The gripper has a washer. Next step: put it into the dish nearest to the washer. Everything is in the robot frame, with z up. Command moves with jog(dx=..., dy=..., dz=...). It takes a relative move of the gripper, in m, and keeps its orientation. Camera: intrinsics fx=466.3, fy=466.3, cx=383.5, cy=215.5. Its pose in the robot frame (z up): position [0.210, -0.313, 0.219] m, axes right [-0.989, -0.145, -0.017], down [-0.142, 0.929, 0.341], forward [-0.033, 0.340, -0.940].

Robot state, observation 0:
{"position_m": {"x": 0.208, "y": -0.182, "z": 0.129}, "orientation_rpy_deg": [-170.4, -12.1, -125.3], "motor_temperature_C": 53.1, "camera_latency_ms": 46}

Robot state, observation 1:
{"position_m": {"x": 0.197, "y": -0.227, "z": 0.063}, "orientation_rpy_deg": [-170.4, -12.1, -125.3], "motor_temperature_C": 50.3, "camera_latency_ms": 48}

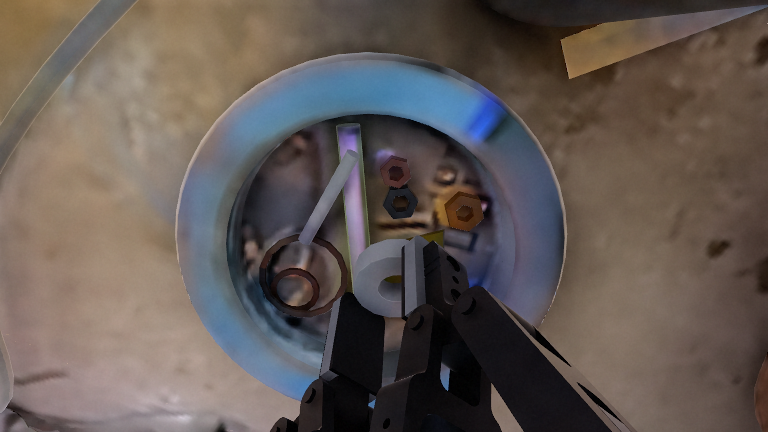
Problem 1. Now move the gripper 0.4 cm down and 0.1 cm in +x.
jog(dx=0.001, dy=0.000, dz=-0.004)

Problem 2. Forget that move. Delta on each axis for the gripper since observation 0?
{"x": -0.011, "y": -0.045, "z": -0.066}
